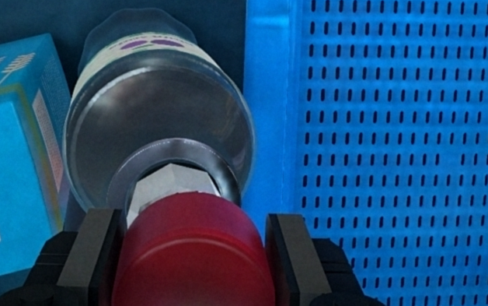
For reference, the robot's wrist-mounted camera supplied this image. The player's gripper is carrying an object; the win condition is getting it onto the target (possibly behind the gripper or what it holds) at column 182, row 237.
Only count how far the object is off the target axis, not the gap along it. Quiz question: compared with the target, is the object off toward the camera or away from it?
Toward it
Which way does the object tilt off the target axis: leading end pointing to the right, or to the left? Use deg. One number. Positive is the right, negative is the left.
5.4
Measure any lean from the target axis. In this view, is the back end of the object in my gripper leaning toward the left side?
Yes
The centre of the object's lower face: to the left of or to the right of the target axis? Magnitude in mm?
0.8 mm right
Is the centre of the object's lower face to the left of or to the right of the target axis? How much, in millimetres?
0.8 mm right
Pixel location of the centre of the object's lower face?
(192, 261)
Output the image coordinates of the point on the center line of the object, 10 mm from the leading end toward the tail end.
(193, 283)
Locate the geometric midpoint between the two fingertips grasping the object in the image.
(193, 270)
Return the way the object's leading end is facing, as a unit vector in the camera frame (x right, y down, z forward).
[-0.03, -0.16, 0.99]
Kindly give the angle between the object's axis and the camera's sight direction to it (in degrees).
24.1
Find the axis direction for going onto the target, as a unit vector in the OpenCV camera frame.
[-0.13, -0.16, 0.98]
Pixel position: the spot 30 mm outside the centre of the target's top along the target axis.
(197, 299)
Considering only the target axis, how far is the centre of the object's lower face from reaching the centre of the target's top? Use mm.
17.5 mm
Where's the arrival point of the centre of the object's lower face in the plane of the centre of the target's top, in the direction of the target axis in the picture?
(184, 229)
